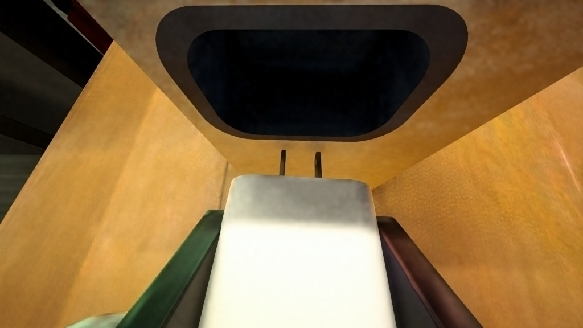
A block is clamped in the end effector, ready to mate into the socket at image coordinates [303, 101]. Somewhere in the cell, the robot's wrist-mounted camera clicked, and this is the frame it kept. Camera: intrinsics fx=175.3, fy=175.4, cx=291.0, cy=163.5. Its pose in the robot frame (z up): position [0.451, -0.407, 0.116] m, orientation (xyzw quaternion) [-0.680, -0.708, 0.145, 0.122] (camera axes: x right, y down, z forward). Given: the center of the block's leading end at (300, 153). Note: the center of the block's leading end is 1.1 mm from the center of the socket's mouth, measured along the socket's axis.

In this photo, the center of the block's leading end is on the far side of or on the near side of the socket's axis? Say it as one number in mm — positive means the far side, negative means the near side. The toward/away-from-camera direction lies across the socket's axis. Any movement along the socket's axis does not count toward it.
27

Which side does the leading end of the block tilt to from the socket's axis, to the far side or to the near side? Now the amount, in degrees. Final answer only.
Far side, 8 degrees

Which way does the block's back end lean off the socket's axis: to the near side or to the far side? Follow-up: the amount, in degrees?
Near side, 8 degrees

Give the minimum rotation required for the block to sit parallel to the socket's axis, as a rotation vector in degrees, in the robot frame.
[0, 8, 0]
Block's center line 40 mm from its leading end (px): (296, 279)

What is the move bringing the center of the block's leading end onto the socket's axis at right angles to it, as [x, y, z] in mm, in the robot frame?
[0.0, -0.1, 26.6]

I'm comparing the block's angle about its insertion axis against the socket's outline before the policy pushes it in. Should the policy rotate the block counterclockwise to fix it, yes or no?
Yes.

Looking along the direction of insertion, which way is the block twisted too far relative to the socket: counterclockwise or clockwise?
clockwise

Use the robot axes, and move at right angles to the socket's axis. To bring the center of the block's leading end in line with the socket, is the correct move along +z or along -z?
+z
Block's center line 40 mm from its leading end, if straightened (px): (297, 277)

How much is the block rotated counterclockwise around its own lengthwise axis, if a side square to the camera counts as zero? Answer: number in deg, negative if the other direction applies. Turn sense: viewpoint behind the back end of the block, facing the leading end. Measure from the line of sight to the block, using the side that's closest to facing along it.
-3

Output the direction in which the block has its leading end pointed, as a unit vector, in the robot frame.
[-0.99, 0.00, -0.14]
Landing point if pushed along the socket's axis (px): (300, 150)
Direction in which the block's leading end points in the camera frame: [0.05, -0.87, 0.49]
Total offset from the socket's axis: 27 mm
